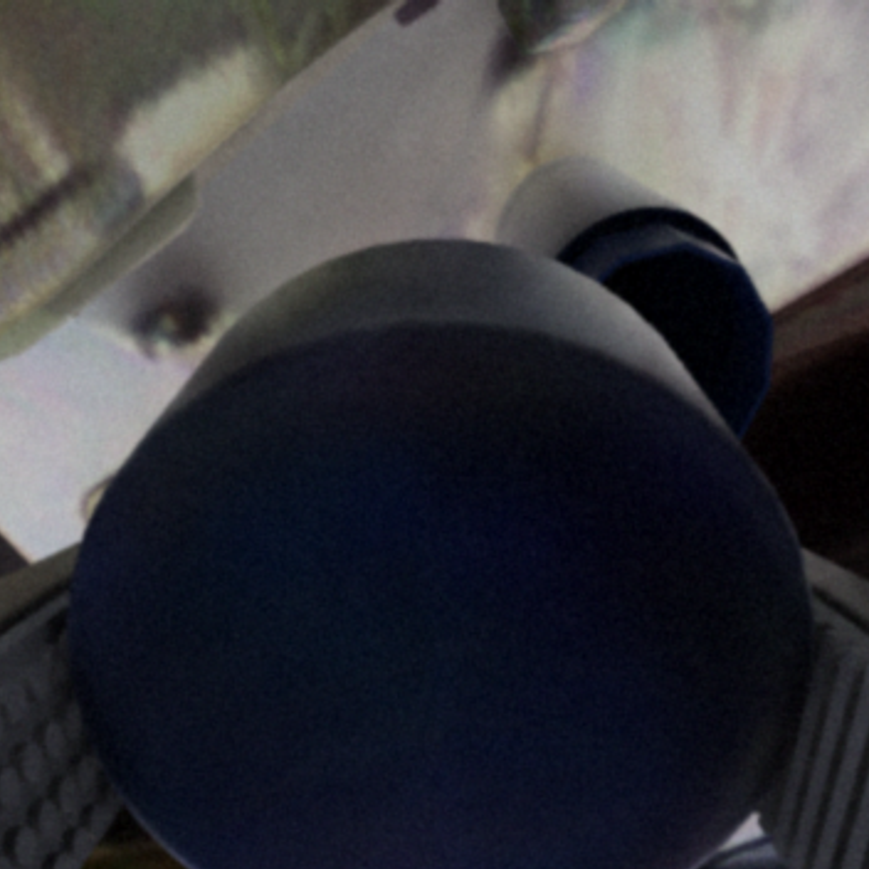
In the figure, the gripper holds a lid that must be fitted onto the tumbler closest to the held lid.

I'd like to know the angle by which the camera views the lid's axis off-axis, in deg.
27 deg
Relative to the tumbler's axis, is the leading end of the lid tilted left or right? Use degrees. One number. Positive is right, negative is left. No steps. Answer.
1
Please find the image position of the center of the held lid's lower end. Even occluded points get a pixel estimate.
(443, 564)
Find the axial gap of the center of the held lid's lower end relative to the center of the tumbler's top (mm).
136 mm
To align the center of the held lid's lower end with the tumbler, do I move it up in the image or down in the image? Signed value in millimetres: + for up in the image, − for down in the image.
-16
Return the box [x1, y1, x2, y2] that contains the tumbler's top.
[542, 242, 773, 492]
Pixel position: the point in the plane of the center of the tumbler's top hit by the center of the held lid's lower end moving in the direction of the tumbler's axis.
(439, 308)
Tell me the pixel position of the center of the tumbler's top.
(657, 379)
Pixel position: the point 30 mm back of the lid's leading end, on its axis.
(442, 715)
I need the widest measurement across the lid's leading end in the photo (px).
564 px
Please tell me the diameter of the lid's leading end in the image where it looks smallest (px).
532 px
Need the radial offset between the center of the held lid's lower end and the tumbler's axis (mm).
58 mm
